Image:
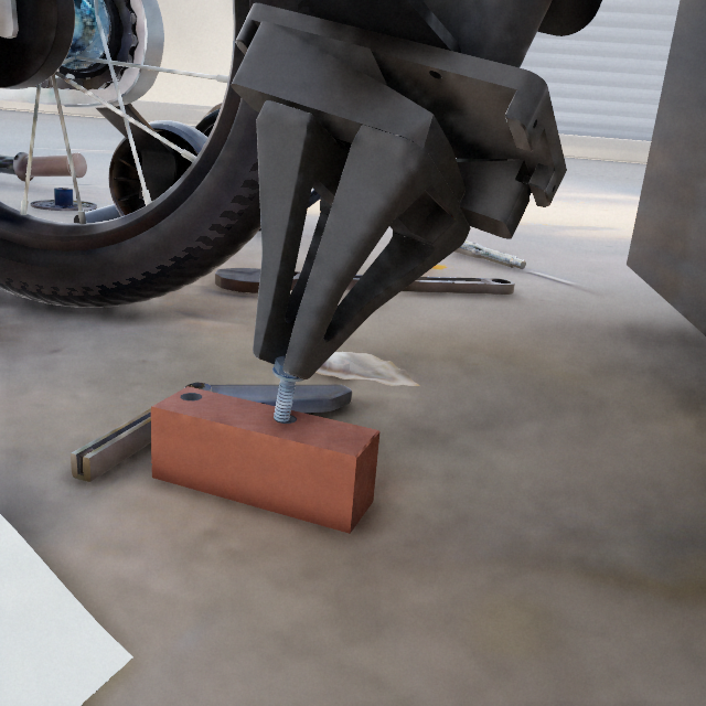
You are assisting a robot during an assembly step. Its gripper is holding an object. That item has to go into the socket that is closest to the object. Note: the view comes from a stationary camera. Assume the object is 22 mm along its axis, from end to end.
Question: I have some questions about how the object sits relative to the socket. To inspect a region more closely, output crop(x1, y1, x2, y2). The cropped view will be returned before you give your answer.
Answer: crop(230, 350, 350, 470)
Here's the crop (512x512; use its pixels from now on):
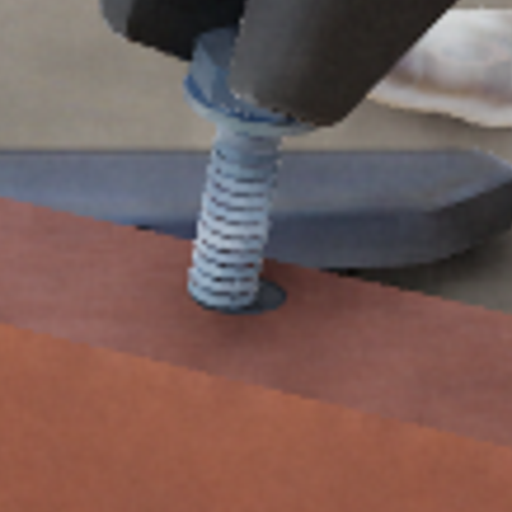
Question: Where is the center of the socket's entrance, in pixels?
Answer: (238, 294)
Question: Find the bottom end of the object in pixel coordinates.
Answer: (222, 290)
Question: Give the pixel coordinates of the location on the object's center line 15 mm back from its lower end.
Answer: (251, 126)
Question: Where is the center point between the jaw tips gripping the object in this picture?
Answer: (214, 78)
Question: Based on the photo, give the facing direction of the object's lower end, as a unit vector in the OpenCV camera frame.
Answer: [-0.20, 0.91, 0.37]
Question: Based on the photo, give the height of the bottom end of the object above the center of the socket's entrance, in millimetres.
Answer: 2 mm
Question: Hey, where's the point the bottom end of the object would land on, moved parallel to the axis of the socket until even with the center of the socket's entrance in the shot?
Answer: (221, 313)
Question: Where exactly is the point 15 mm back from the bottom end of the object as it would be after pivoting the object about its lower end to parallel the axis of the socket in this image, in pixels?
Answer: (230, 119)
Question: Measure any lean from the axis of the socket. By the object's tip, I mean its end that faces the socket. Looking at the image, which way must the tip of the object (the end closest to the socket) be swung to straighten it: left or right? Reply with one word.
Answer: right
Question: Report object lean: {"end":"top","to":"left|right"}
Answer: {"end":"top","to":"right"}
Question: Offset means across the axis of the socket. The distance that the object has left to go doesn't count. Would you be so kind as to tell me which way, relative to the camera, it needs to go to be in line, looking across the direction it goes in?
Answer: Away from the camera
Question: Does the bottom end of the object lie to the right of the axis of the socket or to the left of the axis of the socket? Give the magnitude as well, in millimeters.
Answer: Left, 1 mm
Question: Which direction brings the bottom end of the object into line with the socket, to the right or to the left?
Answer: Right
